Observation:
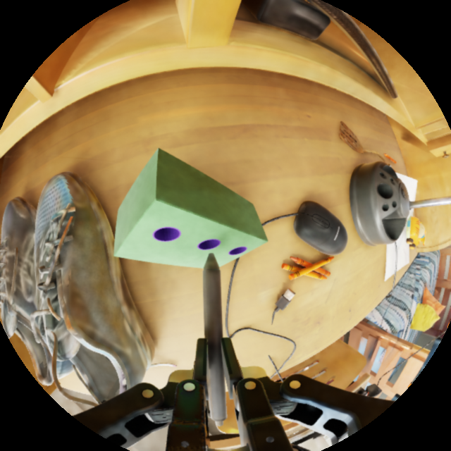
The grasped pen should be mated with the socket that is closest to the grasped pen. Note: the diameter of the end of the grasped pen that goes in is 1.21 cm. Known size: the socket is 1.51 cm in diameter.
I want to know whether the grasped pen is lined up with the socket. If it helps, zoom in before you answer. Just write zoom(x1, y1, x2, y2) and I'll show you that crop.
zoom(170, 220, 270, 320)
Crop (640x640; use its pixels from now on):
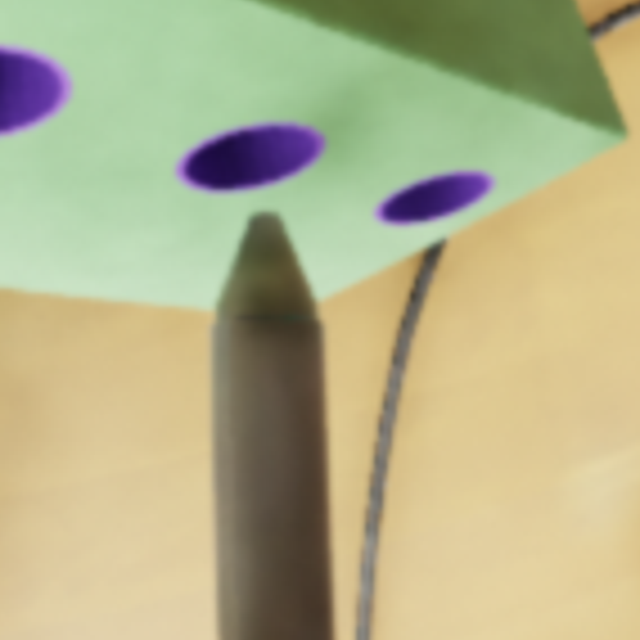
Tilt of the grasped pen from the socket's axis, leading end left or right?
right
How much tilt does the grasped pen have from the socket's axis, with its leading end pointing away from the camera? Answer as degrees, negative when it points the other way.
-9
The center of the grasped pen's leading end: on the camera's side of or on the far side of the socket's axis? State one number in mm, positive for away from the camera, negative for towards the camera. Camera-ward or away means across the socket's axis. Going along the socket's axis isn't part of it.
0
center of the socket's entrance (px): (251,159)
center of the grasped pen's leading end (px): (265,211)
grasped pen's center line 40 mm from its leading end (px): (274,585)
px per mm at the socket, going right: 9.0
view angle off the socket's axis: 66°
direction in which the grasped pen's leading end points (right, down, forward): [-0.04, -0.93, 0.37]
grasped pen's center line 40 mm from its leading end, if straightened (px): (355,578)
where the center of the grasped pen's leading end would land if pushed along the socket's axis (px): (252,157)
